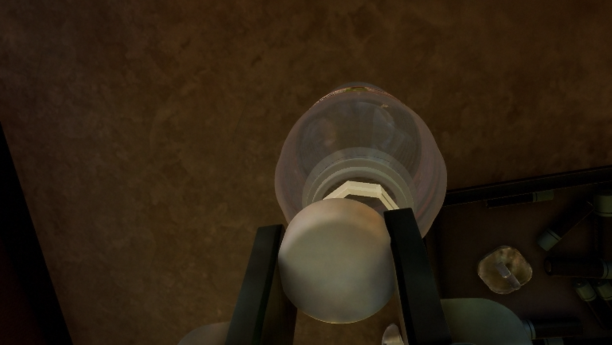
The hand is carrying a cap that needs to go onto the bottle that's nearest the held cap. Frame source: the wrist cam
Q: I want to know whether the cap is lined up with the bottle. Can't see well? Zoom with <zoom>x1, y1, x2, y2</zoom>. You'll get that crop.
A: <zoom>240, 130, 440, 330</zoom>
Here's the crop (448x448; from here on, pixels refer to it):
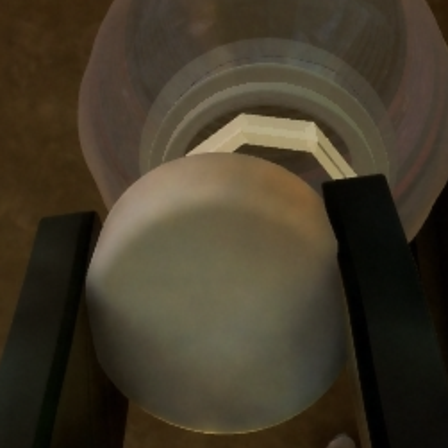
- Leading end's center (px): (220, 271)
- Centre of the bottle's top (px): (266, 221)
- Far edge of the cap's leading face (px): (217, 384)
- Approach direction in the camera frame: [0.12, -0.27, 0.96]
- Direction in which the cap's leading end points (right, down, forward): [0.10, -0.24, 0.96]

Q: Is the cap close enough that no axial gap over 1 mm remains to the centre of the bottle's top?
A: No
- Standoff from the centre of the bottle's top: 7.3 mm
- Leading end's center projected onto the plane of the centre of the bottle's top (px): (223, 243)

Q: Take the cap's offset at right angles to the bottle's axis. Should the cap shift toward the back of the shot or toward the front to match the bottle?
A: Toward the front

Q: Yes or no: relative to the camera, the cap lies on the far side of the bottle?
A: Yes

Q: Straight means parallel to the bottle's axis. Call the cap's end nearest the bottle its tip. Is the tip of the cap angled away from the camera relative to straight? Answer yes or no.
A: yes

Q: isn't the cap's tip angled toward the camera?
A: no
